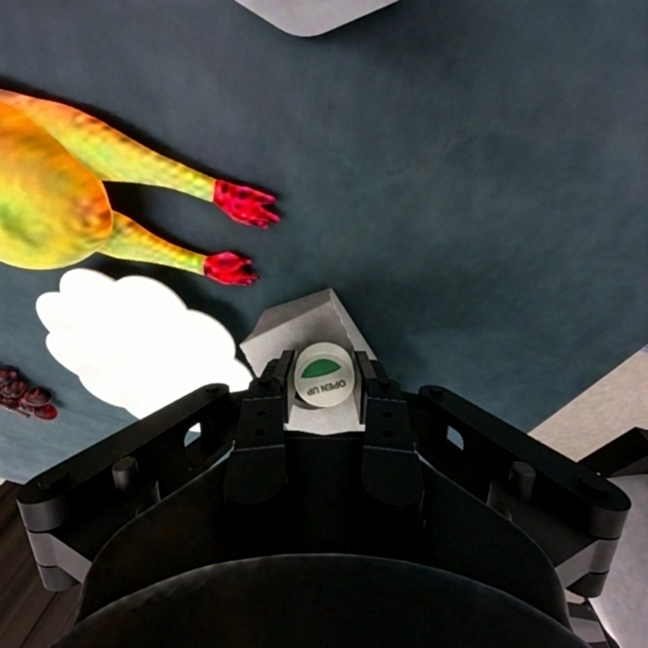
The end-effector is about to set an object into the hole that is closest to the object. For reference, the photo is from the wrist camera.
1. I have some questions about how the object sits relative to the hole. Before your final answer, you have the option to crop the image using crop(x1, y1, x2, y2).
crop(260, 290, 440, 470)
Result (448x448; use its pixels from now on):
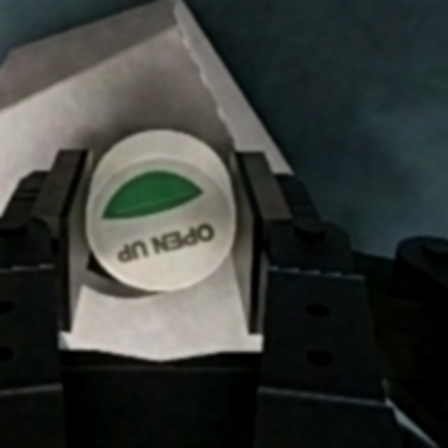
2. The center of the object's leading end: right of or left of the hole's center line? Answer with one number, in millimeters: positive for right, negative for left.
7.0
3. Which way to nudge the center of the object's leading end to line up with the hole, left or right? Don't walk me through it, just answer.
left
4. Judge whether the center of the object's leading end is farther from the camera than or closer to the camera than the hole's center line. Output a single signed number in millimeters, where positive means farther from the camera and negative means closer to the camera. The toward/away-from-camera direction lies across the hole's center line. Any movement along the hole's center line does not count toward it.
-7.8
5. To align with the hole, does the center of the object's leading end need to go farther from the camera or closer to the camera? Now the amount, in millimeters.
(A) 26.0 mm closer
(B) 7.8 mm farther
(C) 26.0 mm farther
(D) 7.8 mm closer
B
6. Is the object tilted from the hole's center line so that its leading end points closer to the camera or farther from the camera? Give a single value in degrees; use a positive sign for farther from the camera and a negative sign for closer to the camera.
-4
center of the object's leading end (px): (160, 197)
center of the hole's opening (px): (129, 224)
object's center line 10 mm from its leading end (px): (160, 217)
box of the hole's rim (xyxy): [48, 146, 209, 298]
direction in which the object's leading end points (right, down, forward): [0.00, -0.26, 0.96]
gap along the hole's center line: 3.1 mm
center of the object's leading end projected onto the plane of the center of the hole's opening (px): (160, 192)
